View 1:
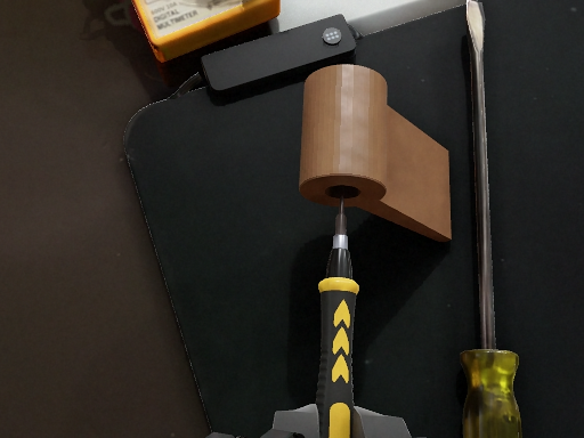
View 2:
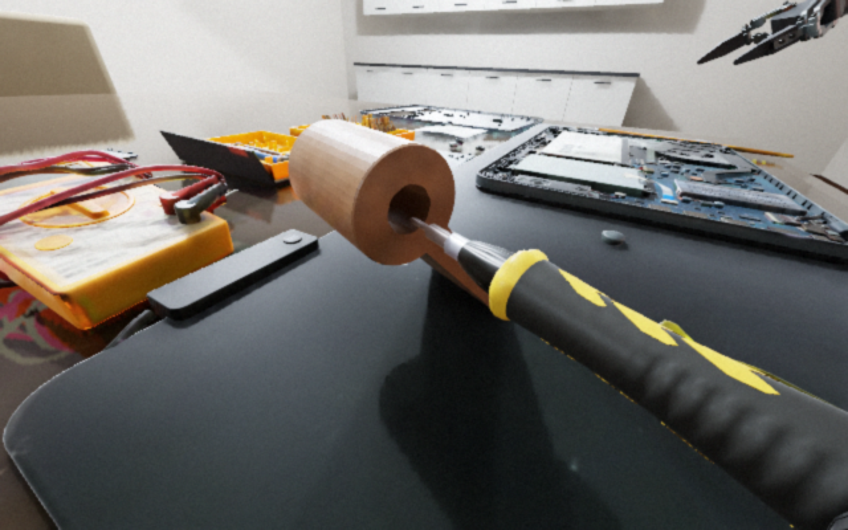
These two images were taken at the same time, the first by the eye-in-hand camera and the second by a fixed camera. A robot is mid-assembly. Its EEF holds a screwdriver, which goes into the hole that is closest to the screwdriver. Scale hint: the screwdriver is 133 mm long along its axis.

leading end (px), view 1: [342, 194]
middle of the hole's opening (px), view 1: [342, 192]
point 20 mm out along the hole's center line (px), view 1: [341, 242]
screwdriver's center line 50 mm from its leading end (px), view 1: [337, 326]
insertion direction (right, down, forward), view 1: [0.05, -0.94, 0.32]
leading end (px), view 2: [410, 218]
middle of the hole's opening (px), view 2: [409, 210]
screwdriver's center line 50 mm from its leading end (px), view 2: [589, 327]
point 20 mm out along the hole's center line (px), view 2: [463, 239]
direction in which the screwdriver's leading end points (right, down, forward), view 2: [-0.61, -0.45, 0.65]
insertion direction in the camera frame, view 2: [-0.62, -0.44, 0.66]
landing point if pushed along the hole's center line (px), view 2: [409, 217]
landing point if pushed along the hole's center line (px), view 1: [342, 194]
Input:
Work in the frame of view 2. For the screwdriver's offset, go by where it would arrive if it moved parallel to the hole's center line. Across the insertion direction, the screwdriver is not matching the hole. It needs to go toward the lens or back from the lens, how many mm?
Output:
Toward the lens, 1.2 mm.
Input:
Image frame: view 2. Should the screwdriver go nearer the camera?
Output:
Yes
